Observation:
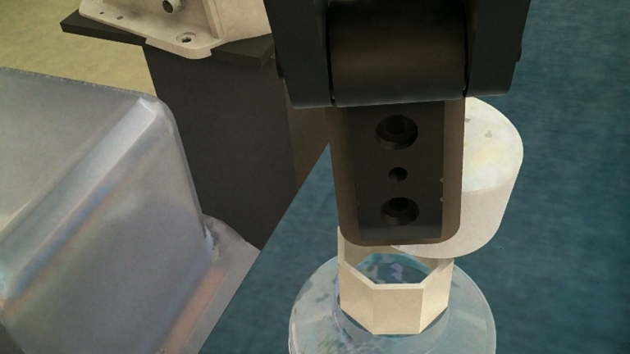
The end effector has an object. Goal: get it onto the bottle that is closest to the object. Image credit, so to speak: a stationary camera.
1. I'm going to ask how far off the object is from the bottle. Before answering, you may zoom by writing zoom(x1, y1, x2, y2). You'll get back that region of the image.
zoom(360, 84, 630, 354)
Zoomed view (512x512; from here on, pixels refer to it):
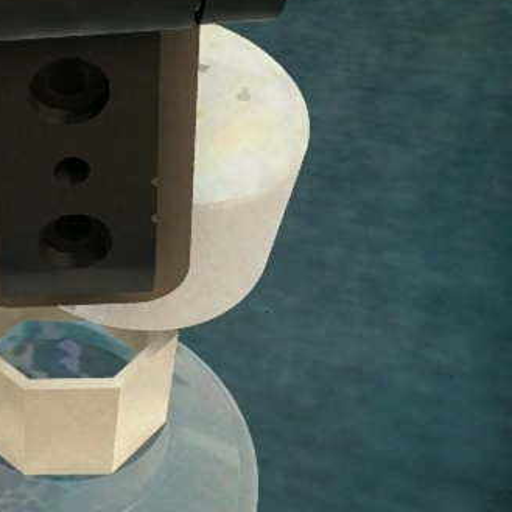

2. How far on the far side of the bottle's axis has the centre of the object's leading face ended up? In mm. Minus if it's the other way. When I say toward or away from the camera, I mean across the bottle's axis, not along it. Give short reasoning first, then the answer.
Bottom at [126, 229], bottle at [64, 301]
Gap along the axis ≈ 5.0 mm
Pushed straight on, it lands at [124, 257]
Its miss has a component of 47.6 px away from the camera
Scale that way ≈ 6.16 px/mm
Offset = 47.6 / 6.16 = 7.7 mm
=> 7.7

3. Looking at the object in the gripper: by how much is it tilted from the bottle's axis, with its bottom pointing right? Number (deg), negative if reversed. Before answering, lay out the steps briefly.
Bottom at [126, 229]
10 mm back along its center line: [139, 168]
If it were straight, that would be at [130, 168]
The difference has a component of 9.5 px right
At about 8.85 px/mm, that's 9.5 / 8.85 = 1.1 mm
Its tail end leans asin(1.1 / 10) = 6° that way, so its bottom points left
=> -6
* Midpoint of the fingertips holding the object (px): [64, 116]
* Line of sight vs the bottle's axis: 41°
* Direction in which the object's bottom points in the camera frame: [-0.03, 0.72, 0.69]
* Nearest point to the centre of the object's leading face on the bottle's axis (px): [64, 273]
